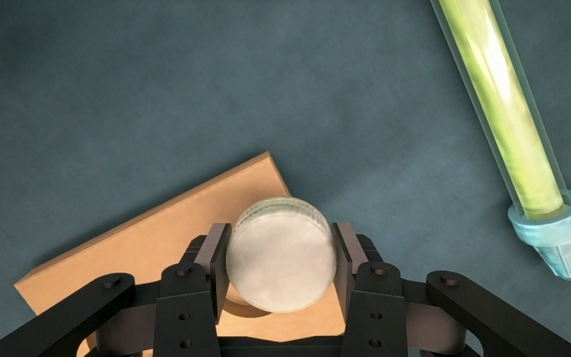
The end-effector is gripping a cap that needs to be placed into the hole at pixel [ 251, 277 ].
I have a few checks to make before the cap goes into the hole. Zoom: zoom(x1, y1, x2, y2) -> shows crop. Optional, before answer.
zoom(100, 67, 390, 357)
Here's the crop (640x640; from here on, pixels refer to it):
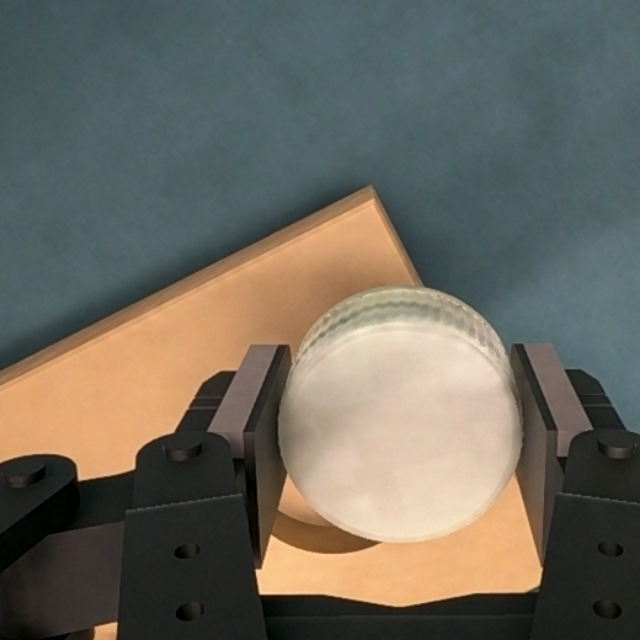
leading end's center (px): (401, 391)
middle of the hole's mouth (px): (335, 465)
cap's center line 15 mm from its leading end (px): (400, 427)
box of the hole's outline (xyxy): [233, 371, 435, 554]
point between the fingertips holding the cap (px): (400, 405)
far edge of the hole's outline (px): (341, 553)
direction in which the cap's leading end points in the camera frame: [0.00, -0.23, 0.97]
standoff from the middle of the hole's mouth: 24 mm
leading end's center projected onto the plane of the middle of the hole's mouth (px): (394, 346)
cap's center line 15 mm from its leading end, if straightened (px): (407, 427)

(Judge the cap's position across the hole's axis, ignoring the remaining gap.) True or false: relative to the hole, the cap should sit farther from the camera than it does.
True

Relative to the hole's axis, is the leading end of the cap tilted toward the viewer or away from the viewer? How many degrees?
away, 1 degree

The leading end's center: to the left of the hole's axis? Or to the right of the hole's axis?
right

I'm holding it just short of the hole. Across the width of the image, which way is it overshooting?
To the right.
